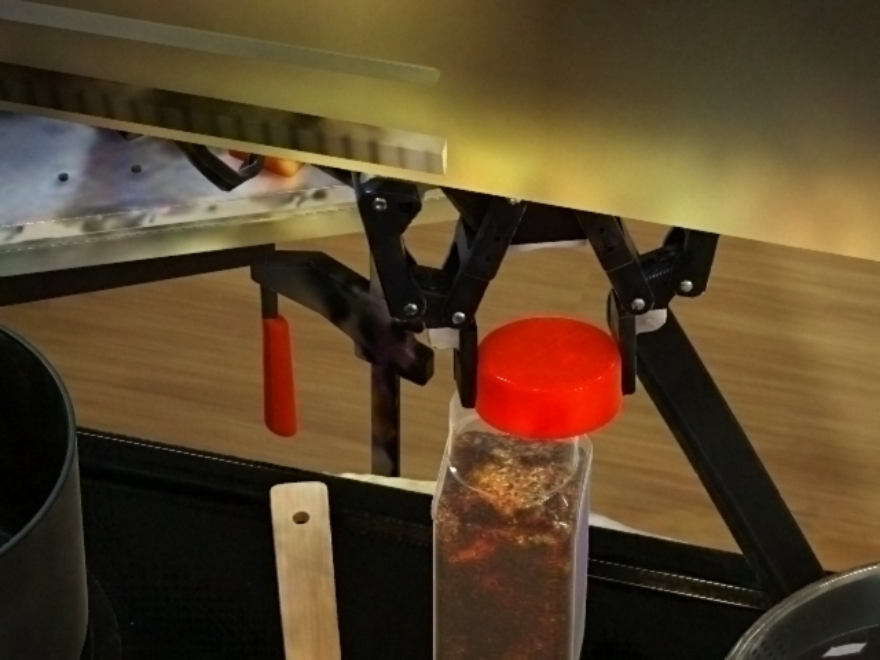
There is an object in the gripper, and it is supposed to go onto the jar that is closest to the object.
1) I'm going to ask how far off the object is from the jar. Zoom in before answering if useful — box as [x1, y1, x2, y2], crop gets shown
[350, 190, 710, 550]
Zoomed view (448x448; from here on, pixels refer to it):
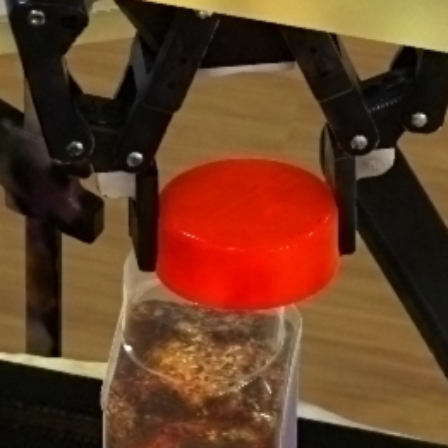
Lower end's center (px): [246, 261]
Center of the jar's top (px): [204, 275]
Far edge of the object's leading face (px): [248, 213]
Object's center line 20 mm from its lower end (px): [245, 206]
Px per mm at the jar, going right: 3.2
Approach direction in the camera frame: [-0.01, 0.74, 0.67]
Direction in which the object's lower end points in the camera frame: [0.02, 0.86, 0.51]
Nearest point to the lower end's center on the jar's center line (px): [205, 251]
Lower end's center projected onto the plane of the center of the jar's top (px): [245, 286]
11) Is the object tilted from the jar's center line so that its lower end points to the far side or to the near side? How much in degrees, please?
Near side, 11°
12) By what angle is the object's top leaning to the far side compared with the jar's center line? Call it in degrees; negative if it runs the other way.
11
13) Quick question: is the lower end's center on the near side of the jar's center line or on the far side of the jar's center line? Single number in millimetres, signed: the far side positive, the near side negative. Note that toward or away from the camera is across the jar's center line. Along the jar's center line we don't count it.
-4
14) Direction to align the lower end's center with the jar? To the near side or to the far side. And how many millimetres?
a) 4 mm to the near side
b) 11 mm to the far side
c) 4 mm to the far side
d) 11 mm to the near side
c
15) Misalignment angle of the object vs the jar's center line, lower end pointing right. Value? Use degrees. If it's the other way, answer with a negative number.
2
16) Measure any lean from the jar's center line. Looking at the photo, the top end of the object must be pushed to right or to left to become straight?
right
